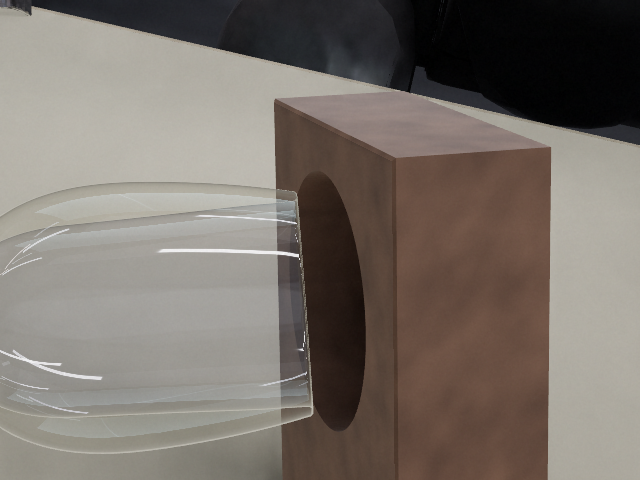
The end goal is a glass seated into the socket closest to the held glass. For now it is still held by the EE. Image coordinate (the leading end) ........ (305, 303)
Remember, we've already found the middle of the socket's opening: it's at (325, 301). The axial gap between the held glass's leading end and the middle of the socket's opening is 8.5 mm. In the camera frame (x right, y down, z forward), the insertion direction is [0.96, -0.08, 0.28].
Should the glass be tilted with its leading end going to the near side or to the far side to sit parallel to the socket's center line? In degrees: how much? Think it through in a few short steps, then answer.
If it were straight, the glass would be seen about 75° from end-on
It's seen about 90° from end-on
Its back end leans 90 - 75 = 15° to the far side, so its leading end points to the near side
Answer: Far side, 15°
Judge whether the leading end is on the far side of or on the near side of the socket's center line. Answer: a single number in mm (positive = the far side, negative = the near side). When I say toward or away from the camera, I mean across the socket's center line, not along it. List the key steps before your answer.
Leading end at (305, 303), socket at (325, 301)
Gap along the axis ≈ 8.5 mm
Pushed straight in, it lands at (337, 300)
Its miss has a component of 12.2 px to the near side
Scale that way ≈ 1.07 px/mm
Offset = 12.2 / 1.07 = 11.4 mm
Answer: -11.4
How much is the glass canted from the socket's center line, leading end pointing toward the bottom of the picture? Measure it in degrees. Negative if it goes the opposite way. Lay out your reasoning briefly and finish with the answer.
Leading end at (305, 303)
50 mm back along its center line: (112, 318)
If it were straight, that would be at (113, 320)
The difference has a component of 2.5 px toward the top of the picture
At about 3.94 px/mm, that's 2.5 / 3.94 = 0.6 mm
Its back end leans asin(0.6 / 50) = 1° that way, so its leading end points toward the bottom of the picture
Answer: +1
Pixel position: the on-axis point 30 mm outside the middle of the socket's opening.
(214, 311)
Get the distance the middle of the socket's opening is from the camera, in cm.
47.8 cm
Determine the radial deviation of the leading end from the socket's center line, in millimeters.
11.4 mm
